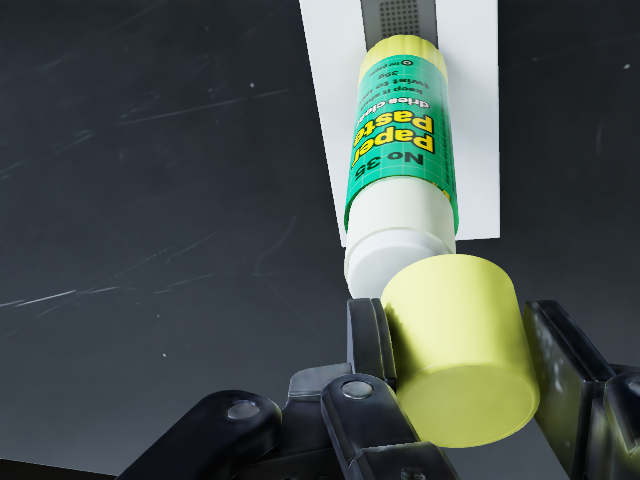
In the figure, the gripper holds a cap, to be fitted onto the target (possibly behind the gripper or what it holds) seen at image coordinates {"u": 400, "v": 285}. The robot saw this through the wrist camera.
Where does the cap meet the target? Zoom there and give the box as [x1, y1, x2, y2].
[280, 100, 610, 430]
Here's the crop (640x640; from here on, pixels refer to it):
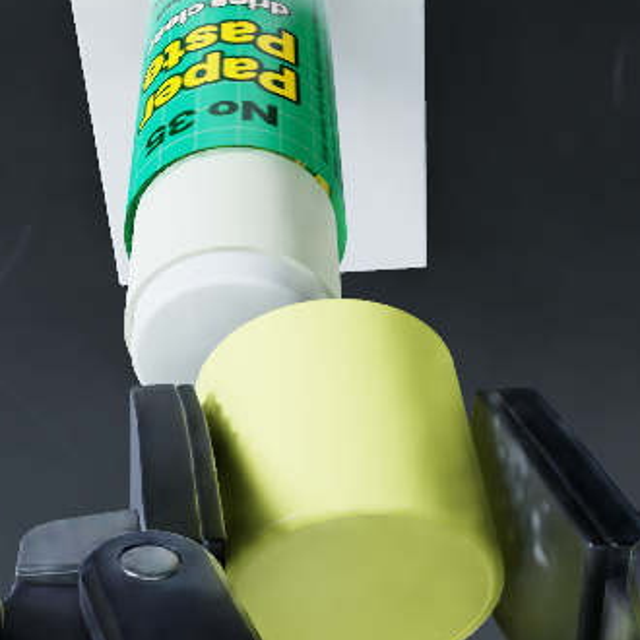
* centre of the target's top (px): (232,359)
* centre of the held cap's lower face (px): (323,391)
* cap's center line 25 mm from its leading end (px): (353,566)
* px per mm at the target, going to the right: 8.3
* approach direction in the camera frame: [0.09, -0.62, 0.78]
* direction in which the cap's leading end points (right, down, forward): [0.00, -0.67, 0.74]
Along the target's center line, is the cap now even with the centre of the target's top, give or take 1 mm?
no
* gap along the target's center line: 5.6 mm
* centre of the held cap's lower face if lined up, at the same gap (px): (232,390)
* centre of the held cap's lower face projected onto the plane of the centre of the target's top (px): (322,359)
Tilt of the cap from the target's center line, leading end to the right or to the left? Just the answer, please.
left
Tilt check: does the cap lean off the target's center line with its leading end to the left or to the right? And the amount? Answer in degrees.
left, 5 deg
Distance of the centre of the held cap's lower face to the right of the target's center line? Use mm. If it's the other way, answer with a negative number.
10.7
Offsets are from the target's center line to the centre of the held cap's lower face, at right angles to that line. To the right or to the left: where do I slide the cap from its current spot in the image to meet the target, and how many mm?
To the left, 10.7 mm
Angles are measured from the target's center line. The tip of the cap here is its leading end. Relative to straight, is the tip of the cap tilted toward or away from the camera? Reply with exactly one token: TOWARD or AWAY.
TOWARD
